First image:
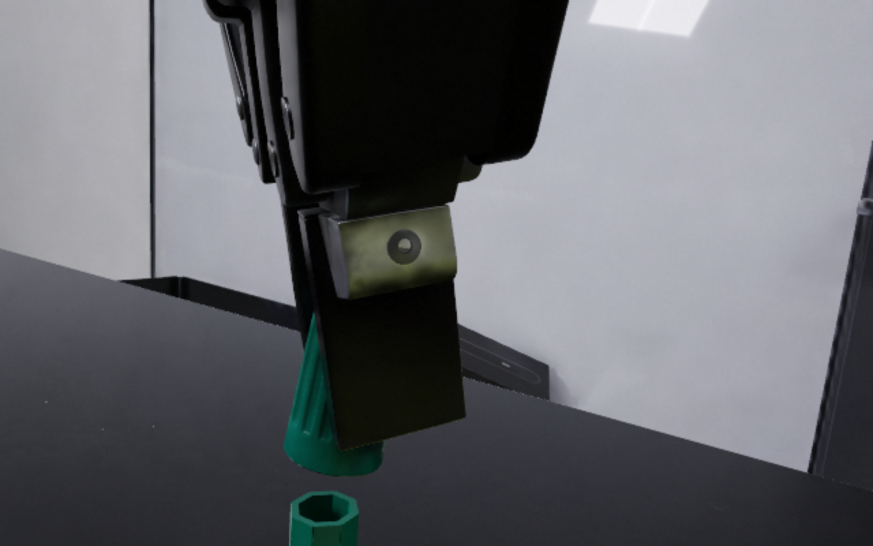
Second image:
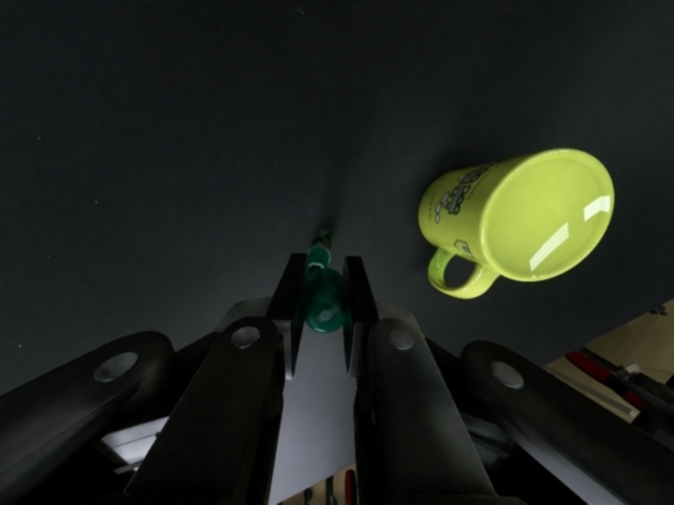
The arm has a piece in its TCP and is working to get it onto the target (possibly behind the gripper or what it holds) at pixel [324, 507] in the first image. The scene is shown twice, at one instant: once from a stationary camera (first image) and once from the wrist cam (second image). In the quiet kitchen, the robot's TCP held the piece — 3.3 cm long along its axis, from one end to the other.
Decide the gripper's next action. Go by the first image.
Swing the piece's tail end 8° to the left, pivoting on its leading end. Move the piece 1 mm to the left and 7 mm further from the camera. Then slide it straight on.

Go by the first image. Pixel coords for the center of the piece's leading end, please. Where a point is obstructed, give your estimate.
[334, 453]

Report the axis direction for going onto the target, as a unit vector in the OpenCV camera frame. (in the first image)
[-0.07, 0.98, 0.21]

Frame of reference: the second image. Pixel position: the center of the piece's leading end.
[326, 284]

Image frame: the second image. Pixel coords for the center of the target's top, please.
[315, 273]

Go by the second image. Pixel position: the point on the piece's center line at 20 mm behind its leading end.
[326, 300]

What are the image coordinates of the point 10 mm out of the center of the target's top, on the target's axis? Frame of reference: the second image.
[313, 280]

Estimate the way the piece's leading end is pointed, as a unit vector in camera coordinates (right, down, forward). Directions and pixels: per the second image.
[-0.05, -0.13, 0.99]

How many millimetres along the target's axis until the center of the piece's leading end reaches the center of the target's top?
14 mm

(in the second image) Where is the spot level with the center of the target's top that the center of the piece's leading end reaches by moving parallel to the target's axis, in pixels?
[327, 274]

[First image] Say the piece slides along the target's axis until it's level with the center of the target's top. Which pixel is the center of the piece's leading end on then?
[330, 527]

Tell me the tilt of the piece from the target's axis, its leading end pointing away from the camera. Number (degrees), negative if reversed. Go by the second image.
8
